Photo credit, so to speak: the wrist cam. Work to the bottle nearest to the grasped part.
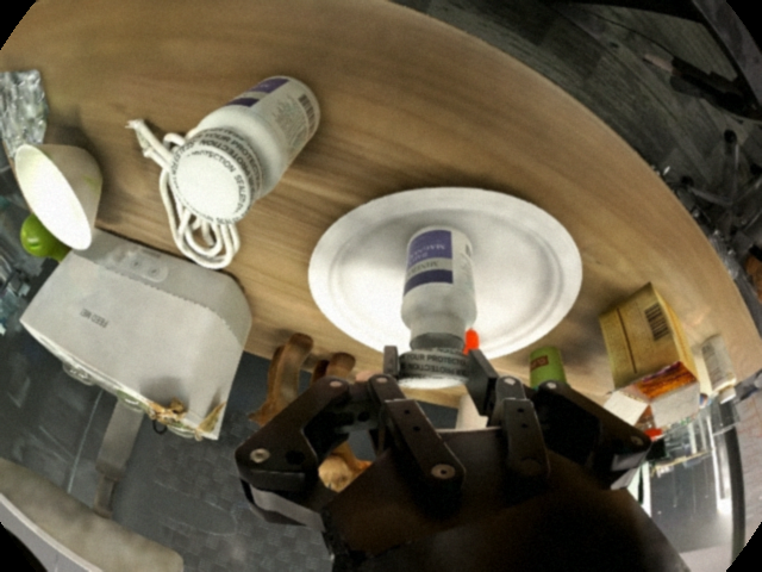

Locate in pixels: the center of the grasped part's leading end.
[432, 356]
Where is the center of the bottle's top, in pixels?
[437, 346]
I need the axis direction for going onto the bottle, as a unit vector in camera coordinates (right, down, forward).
[0.13, -0.77, 0.62]
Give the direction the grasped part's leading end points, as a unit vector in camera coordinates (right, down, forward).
[0.03, -0.89, 0.46]
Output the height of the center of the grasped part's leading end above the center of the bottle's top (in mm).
7 mm
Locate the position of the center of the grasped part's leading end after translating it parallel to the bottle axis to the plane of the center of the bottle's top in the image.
[432, 346]
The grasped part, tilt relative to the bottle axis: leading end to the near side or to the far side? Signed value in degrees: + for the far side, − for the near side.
-12
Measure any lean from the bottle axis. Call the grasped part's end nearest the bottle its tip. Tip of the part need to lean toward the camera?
No
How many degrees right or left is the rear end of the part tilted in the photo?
4° right.
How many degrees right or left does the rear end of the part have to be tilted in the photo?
4° left.
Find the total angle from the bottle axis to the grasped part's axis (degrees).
13 degrees
